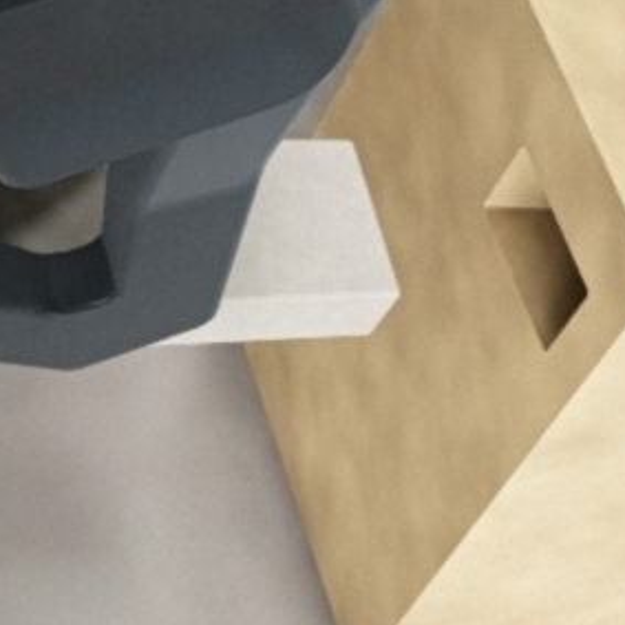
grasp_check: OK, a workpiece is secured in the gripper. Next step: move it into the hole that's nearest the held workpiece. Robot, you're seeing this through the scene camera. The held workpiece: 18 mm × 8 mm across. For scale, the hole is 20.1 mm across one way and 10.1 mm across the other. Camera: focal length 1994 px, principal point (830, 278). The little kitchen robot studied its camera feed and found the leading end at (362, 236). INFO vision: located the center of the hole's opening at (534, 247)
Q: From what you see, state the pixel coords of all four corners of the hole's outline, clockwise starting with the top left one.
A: (523, 143), (589, 293), (545, 353), (482, 205)

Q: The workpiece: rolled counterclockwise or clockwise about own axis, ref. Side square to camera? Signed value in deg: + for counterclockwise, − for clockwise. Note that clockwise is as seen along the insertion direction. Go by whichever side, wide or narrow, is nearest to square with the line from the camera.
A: +32

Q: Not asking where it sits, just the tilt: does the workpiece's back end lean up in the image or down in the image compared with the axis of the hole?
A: down

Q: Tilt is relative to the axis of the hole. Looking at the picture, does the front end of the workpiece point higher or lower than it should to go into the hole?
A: higher

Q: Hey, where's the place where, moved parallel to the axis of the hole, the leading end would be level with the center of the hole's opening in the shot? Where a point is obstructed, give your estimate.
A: (531, 242)

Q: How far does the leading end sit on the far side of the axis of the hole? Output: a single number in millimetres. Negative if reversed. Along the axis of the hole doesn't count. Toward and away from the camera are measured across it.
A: +0.6

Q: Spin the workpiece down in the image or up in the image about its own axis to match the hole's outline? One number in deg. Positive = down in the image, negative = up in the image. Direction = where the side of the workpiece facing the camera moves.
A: -7

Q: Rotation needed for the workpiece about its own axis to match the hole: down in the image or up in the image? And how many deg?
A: up, 7°

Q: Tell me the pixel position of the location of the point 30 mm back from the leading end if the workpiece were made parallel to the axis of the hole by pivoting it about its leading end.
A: (55, 227)

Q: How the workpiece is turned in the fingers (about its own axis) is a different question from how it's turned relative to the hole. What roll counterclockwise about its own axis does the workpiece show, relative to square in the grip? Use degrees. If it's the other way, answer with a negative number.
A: -1

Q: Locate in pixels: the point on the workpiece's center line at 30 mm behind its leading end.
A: (52, 242)
